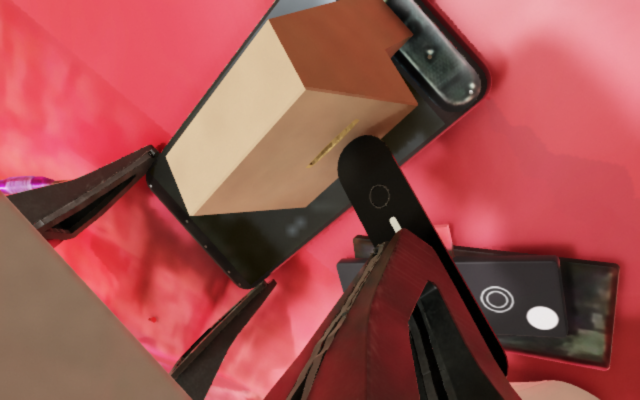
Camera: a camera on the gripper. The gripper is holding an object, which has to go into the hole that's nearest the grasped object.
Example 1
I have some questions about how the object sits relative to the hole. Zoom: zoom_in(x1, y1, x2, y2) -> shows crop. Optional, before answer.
zoom_in(230, 60, 440, 270)
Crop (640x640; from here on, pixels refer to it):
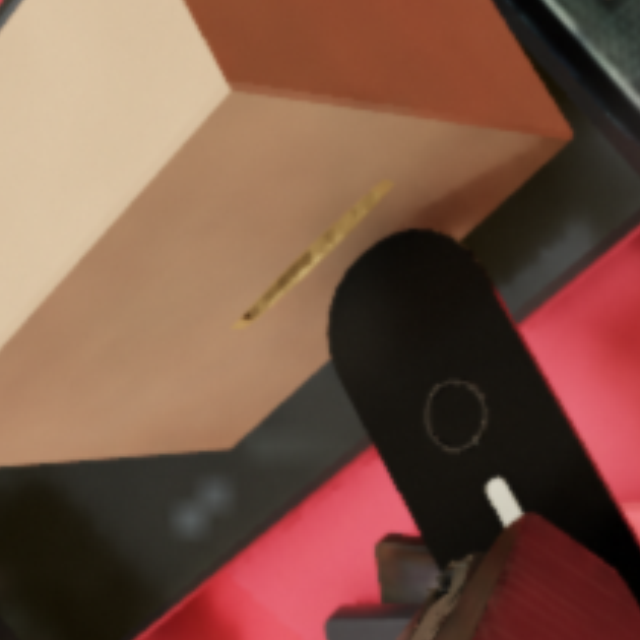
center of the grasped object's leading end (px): [369, 250]
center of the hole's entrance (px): [310, 258]
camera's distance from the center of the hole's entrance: 15.2 cm
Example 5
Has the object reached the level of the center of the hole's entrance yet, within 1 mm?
yes
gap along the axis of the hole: 0.6 mm
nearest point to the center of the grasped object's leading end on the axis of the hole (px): [314, 264]
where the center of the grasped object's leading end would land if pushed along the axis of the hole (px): [366, 244]
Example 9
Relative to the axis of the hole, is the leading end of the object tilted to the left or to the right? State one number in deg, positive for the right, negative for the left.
0
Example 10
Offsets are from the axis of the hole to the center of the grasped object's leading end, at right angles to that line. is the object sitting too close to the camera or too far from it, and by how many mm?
too far from the camera, 3.3 mm
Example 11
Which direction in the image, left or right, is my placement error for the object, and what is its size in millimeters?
Right, 5.0 mm
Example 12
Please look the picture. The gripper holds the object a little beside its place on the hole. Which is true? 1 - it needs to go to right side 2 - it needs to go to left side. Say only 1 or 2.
2
